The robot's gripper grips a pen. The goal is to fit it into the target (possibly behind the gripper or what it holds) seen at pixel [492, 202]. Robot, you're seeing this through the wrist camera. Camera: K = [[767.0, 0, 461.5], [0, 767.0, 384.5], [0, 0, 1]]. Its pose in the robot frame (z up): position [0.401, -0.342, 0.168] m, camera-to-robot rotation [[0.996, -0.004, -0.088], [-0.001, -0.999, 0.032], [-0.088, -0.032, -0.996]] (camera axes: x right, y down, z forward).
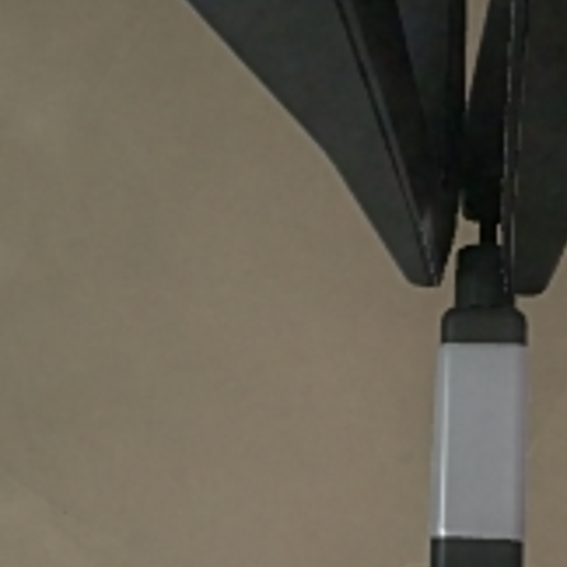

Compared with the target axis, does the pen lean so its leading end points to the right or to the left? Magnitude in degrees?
left, 8.2 degrees
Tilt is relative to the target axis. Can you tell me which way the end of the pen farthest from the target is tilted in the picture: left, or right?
Right
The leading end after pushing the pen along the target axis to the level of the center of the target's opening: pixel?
(490, 203)
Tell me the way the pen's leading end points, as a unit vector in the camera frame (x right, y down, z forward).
[0.04, -0.97, 0.24]
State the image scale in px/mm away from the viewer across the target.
3.5
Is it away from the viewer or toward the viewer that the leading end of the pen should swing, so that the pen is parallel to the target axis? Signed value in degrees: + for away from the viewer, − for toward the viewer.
3.7
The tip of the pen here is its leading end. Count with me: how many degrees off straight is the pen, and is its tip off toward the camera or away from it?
3.7 degrees, toward the camera.
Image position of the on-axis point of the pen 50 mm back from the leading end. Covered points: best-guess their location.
(478, 543)
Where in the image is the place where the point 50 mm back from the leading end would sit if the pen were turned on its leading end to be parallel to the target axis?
(427, 535)
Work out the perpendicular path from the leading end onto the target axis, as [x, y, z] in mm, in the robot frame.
[0.3, 0.1, 0.4]
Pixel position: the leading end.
(488, 215)
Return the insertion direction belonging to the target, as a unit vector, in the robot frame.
[0.15, 0.94, -0.29]
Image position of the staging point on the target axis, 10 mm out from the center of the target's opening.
(482, 259)
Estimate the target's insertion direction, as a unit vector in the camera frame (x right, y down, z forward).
[0.18, -0.93, 0.31]
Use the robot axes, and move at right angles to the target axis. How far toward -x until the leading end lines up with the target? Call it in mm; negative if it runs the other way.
-0.3
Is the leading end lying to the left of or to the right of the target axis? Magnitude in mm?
left, 0.3 mm
